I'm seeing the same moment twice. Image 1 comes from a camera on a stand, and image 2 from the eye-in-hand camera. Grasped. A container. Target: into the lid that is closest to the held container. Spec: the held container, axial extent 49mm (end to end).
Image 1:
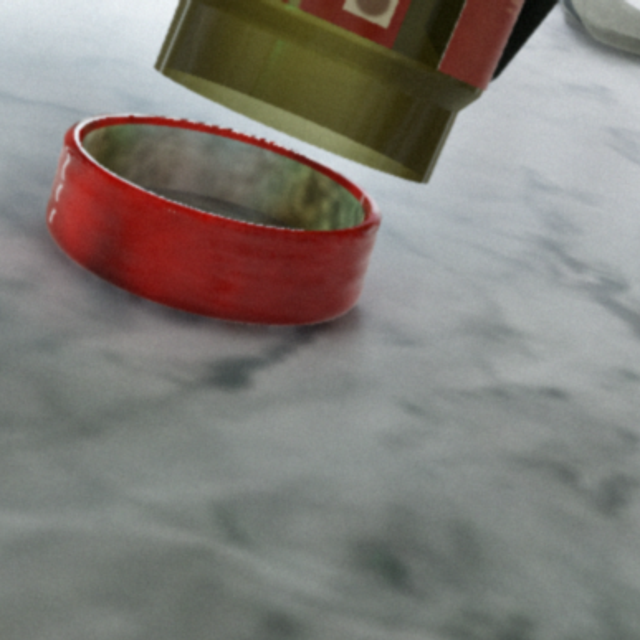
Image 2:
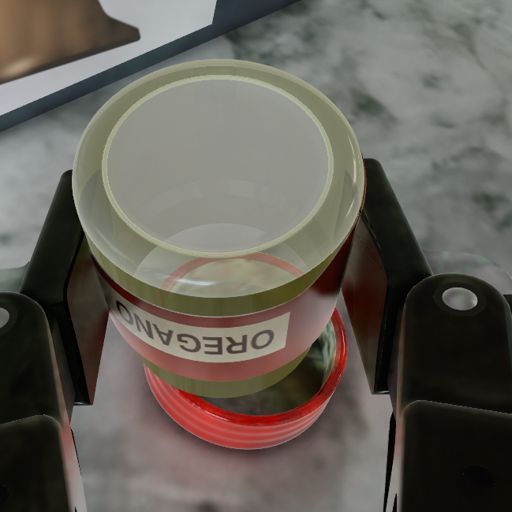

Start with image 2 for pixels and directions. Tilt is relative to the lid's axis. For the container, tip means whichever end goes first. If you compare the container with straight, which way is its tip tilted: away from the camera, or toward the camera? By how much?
Away from the camera, 9 degrees
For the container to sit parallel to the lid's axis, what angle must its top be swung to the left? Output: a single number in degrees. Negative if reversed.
-8
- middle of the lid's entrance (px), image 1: (229, 170)
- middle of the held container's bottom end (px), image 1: (294, 125)
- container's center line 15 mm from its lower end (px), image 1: (335, 23)
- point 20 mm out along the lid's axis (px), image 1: (265, 29)
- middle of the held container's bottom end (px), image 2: (222, 304)
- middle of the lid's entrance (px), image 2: (250, 328)
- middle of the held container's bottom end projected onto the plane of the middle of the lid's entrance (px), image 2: (215, 324)
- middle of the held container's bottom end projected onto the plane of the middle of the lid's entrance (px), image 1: (279, 178)
